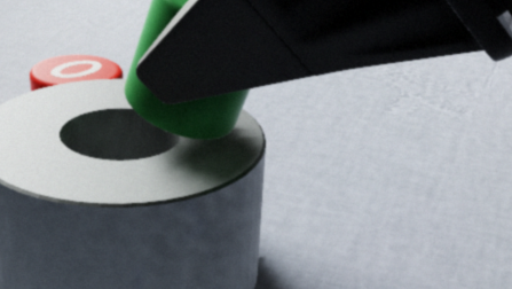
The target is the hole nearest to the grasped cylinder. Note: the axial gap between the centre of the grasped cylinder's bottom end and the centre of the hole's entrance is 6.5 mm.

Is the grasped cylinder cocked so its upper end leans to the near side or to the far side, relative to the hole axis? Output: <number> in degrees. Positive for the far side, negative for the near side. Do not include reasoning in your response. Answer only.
-6
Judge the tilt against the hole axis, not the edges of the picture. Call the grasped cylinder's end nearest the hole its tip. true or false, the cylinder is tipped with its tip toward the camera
false
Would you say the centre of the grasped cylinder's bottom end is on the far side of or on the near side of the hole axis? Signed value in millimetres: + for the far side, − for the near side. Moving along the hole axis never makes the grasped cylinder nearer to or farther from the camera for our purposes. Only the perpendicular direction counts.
+0.7
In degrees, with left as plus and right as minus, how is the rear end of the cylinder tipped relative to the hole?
-17°
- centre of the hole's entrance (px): (121,132)
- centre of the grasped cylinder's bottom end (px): (179,107)
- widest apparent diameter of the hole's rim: 122 px
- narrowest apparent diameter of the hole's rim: 52 px
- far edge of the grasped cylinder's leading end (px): (179,80)
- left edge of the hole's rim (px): (59,132)
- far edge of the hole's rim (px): (122,108)
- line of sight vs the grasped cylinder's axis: 62°
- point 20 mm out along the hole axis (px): (119,55)
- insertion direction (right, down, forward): [-0.06, 0.86, 0.51]
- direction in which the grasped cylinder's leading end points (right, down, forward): [-0.36, 0.76, 0.53]
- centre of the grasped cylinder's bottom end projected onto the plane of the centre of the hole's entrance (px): (179,132)
